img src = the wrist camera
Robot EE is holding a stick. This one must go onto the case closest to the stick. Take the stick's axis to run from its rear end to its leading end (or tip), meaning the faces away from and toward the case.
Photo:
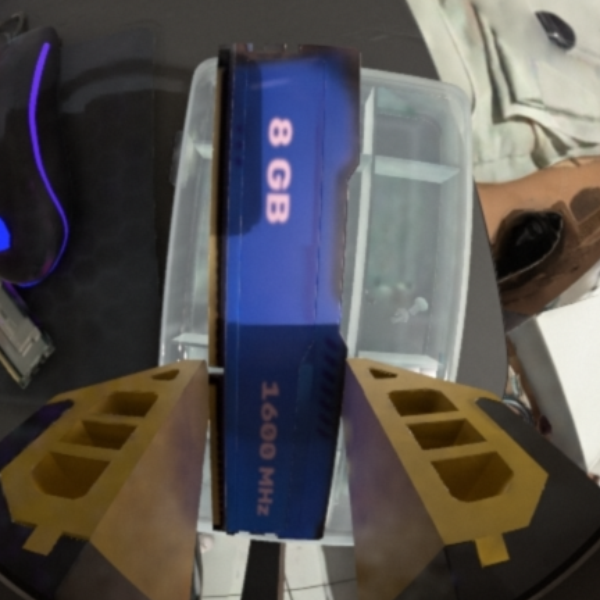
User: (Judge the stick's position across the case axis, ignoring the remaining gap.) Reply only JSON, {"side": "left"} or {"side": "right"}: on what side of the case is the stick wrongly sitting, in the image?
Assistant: {"side": "left"}
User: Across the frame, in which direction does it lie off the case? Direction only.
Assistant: left
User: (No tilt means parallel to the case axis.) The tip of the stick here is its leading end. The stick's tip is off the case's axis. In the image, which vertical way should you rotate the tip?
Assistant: Down
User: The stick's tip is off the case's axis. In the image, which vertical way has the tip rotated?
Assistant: Up
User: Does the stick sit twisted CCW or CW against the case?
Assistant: It sits twisted 3° CCW.
